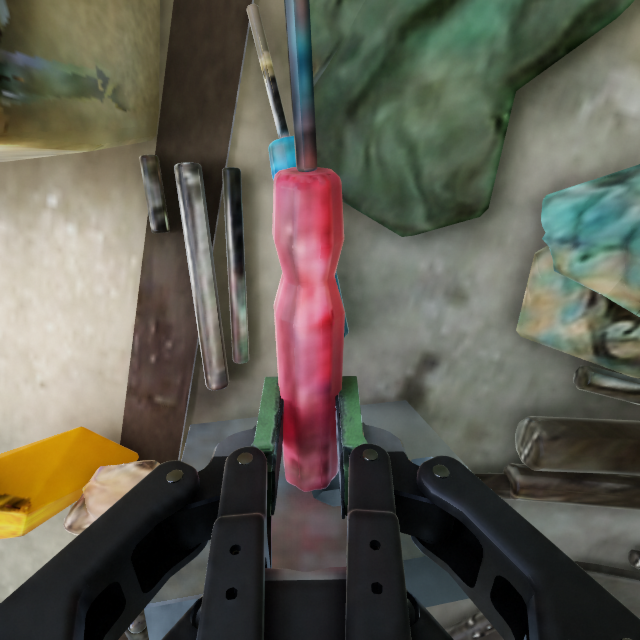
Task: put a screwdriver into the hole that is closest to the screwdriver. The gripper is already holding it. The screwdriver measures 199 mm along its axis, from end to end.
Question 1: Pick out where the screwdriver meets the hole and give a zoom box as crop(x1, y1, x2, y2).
crop(210, 260, 500, 550)
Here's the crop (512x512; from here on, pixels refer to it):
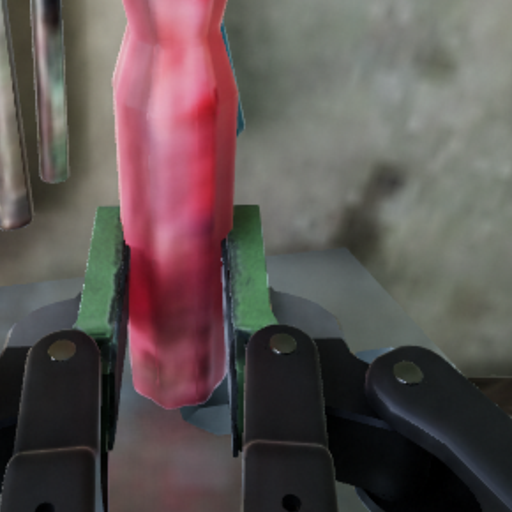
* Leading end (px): (178, 372)
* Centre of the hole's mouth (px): (227, 400)
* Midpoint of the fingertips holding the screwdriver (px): (176, 247)
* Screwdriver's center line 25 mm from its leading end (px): (176, 299)
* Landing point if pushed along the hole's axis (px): (179, 400)

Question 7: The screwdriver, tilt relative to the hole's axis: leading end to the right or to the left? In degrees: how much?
1 deg left

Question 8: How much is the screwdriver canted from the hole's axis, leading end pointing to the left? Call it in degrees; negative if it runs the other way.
1

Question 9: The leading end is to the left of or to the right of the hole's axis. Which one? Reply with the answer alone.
Left

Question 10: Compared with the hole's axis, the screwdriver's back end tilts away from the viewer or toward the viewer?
Toward

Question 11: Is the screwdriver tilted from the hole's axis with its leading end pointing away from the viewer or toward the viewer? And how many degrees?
17 deg away
